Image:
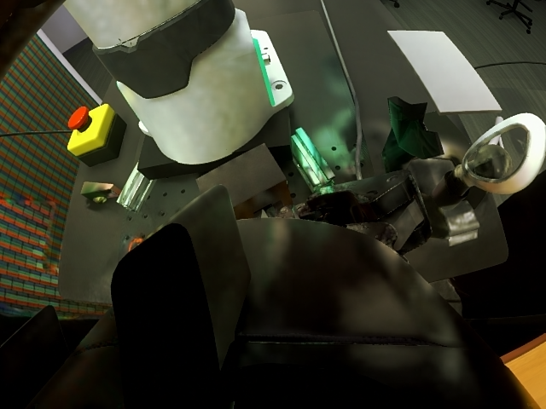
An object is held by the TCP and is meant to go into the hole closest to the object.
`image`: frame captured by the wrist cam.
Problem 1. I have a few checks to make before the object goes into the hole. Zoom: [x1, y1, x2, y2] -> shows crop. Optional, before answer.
[210, 140, 310, 240]
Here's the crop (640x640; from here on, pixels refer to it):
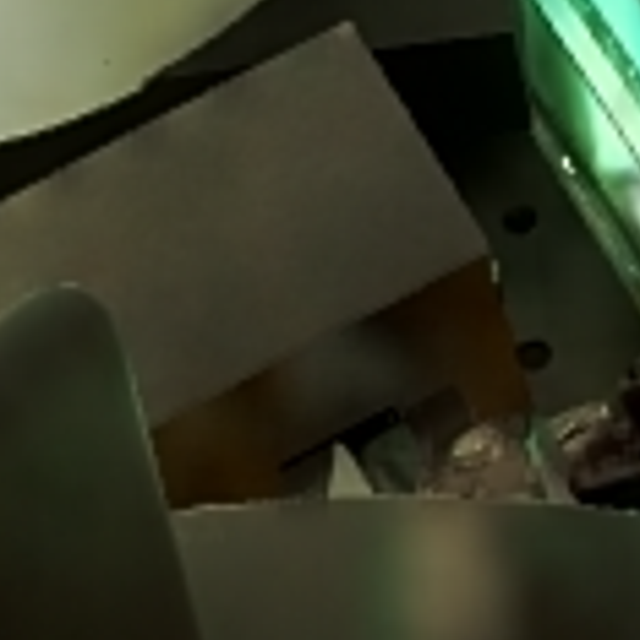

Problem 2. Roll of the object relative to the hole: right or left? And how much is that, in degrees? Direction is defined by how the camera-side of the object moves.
Left, 1 degree

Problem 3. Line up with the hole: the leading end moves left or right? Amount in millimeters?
Left, 5.1 mm

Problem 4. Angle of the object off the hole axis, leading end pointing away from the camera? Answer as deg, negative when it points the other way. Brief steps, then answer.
If it were straight, the object would be seen about 65° from end-on
It's seen about 77° from end-on
Its tail end leans 77 - 65 = 12° away from the camera, so its leading end points towards the camera
Answer: -12

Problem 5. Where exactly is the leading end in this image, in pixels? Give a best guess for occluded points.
[385, 433]

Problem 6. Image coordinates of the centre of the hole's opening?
[341, 447]

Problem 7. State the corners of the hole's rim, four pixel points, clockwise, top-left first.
[281, 465], [388, 408], [398, 429], [294, 484]

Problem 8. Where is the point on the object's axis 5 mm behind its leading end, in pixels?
[406, 472]

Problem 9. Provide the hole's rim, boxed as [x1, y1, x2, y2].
[281, 408, 398, 484]

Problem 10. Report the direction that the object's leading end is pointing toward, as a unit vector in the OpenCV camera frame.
[-0.46, -0.85, 0.24]

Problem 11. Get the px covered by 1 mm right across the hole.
8.8

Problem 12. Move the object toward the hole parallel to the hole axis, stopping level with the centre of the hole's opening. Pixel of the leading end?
[375, 415]
